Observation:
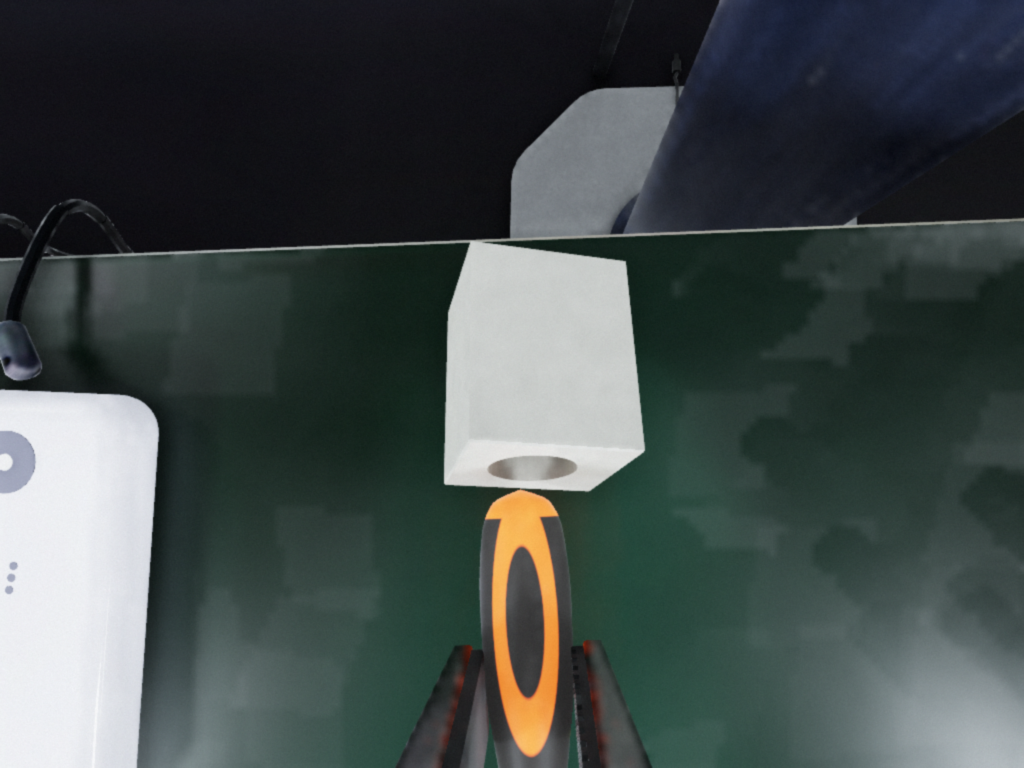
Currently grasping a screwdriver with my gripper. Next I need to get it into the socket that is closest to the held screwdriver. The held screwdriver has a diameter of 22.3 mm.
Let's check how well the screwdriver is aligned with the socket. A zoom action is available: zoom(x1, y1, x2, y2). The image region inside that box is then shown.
zoom(300, 320, 730, 750)
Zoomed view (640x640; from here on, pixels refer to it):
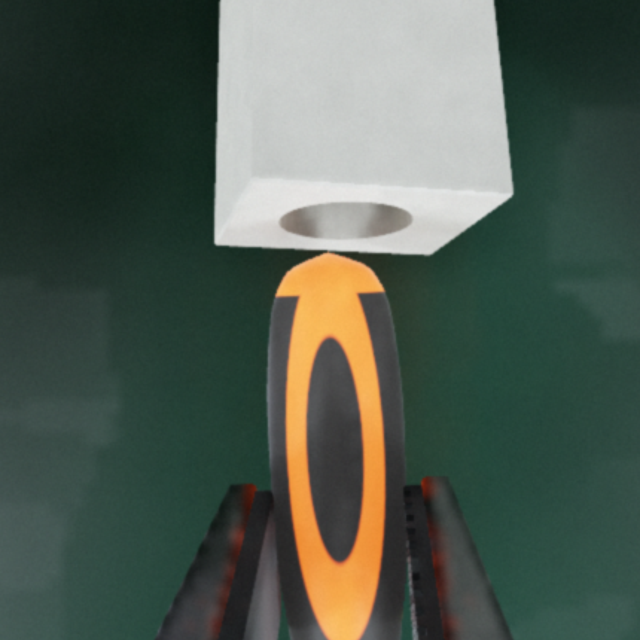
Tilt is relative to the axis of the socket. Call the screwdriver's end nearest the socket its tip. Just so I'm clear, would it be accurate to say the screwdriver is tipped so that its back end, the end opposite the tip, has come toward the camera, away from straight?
No
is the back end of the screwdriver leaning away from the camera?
yes
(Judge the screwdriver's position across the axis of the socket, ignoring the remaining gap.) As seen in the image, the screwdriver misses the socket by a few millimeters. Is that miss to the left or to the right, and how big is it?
To the left, 3.2 mm
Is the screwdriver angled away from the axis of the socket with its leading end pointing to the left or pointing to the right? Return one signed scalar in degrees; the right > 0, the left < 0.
-1
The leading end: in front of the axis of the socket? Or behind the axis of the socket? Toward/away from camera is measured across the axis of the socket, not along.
in front
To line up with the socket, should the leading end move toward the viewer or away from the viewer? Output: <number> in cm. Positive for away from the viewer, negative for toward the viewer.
0.28
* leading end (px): (328, 252)
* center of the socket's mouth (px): (345, 221)
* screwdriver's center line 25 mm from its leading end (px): (334, 405)
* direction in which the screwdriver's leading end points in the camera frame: [-0.04, -0.98, 0.20]
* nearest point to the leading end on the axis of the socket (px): (346, 256)
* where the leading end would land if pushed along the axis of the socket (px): (327, 217)
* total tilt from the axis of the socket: 12°
